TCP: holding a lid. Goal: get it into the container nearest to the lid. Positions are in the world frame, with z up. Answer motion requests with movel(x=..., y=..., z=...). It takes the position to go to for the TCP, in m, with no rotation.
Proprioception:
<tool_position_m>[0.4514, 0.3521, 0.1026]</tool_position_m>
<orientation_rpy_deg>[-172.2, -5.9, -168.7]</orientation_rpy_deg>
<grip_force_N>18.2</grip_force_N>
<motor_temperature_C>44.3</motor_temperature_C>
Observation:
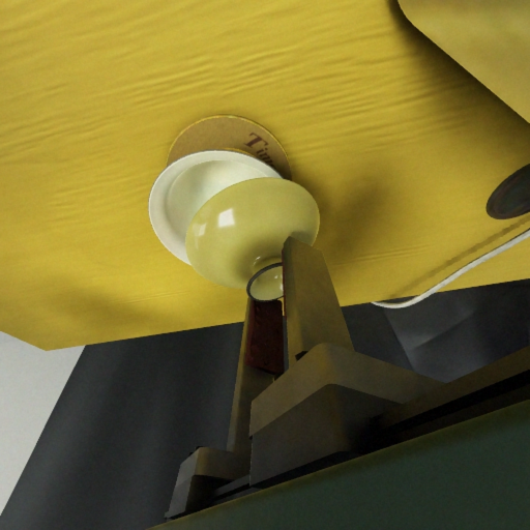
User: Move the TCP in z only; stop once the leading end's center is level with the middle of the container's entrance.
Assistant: movel(x=0.4514, y=0.3521, z=0.0841)
